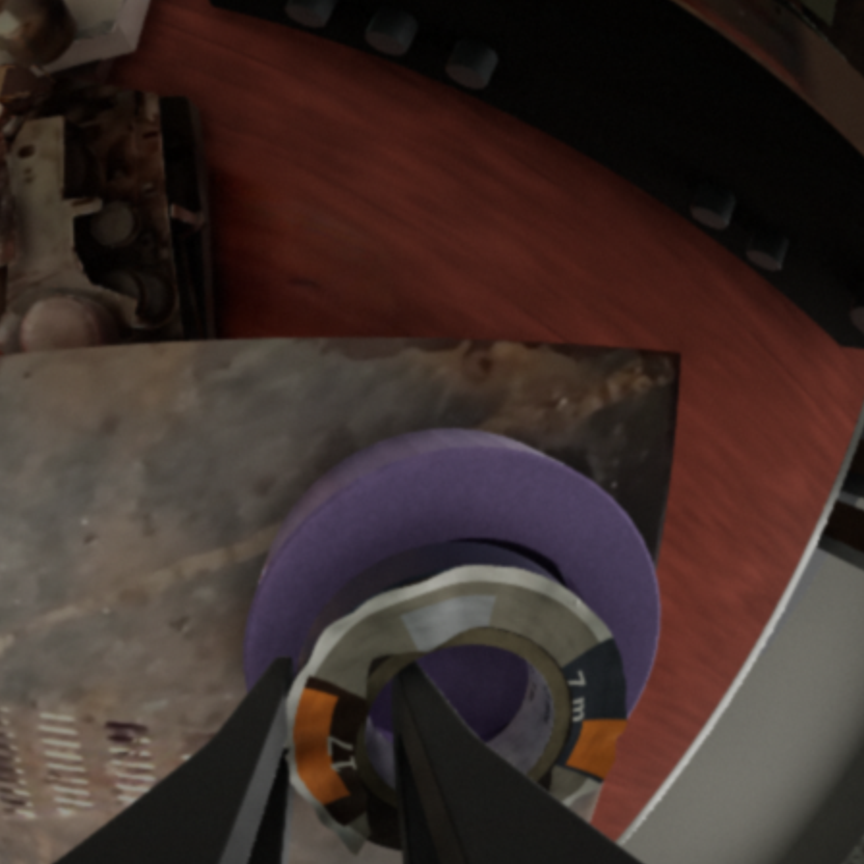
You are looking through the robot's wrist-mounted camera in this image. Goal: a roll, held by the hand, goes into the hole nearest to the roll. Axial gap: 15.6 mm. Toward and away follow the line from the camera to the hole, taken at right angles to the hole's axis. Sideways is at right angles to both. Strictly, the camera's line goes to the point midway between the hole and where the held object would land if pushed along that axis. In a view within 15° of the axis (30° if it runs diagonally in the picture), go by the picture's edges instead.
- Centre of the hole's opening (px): (465, 667)
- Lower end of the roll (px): (447, 686)
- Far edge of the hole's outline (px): (496, 762)
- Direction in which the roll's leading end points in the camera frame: [0.05, -0.15, 0.99]
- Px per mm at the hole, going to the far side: 3.6
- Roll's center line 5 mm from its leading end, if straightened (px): (451, 700)
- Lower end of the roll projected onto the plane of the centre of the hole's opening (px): (435, 651)
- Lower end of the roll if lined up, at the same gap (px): (479, 704)
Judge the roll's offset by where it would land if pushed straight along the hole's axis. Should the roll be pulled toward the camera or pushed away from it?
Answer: pushed
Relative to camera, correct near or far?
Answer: Far
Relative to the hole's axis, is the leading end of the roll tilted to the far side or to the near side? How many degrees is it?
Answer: 4° to the far side
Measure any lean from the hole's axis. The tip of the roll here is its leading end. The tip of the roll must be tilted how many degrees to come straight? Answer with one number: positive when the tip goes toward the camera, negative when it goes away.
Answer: +4°
